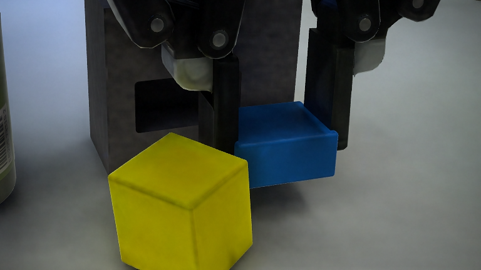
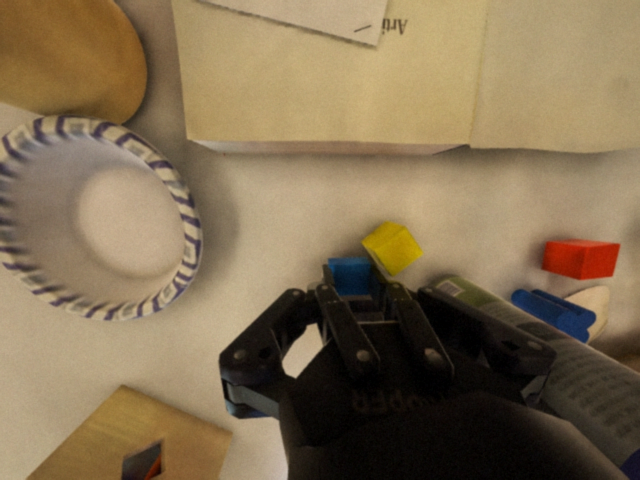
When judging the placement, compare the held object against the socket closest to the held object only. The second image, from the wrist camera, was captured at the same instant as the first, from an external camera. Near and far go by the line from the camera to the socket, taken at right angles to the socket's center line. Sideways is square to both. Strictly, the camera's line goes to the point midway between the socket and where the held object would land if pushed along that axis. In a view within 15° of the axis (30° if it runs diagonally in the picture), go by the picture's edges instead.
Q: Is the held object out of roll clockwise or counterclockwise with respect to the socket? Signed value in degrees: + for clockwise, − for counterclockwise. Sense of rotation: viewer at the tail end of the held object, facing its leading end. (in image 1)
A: 1

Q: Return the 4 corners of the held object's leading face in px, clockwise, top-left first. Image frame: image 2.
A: (327, 287), (365, 285), (369, 295), (328, 296)

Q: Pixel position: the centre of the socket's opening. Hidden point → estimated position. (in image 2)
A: (371, 305)

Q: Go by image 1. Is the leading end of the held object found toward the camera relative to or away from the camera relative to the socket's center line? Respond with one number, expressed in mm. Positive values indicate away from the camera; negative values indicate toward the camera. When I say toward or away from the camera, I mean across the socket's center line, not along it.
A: 16.9

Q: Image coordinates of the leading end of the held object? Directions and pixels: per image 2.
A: (347, 291)

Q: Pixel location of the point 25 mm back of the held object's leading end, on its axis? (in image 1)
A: (283, 156)

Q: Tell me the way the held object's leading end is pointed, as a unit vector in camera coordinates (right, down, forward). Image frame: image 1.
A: [-0.37, -0.40, 0.84]

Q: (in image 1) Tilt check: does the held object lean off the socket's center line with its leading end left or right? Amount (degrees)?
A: Left, 2°

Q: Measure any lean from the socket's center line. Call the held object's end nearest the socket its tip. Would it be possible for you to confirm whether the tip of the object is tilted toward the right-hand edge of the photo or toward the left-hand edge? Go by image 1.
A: It is tilted toward the left-hand edge.

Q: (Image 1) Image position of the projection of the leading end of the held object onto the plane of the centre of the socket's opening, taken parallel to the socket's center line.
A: (242, 111)

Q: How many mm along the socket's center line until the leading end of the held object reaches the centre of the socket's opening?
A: 11.5 mm

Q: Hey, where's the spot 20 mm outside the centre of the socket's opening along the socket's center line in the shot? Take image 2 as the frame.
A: (372, 284)

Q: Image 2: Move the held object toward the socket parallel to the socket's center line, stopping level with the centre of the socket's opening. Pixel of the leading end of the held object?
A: (347, 302)

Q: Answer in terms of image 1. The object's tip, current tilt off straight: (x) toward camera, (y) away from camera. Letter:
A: y

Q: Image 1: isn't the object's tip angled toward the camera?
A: no

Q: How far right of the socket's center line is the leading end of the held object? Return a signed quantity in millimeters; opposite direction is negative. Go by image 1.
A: 12.5

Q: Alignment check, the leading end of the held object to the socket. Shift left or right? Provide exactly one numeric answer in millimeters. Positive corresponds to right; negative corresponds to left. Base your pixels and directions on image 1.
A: -12.5

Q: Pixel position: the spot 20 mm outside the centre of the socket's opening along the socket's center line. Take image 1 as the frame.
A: (208, 127)

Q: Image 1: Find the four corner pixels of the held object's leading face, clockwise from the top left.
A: (206, 109), (301, 99), (297, 141), (205, 153)

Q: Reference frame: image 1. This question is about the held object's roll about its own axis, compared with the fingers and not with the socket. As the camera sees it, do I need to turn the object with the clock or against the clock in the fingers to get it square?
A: against

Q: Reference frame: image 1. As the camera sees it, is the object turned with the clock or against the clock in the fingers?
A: with

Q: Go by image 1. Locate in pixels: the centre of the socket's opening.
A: (189, 101)

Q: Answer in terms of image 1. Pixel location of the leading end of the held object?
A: (253, 126)
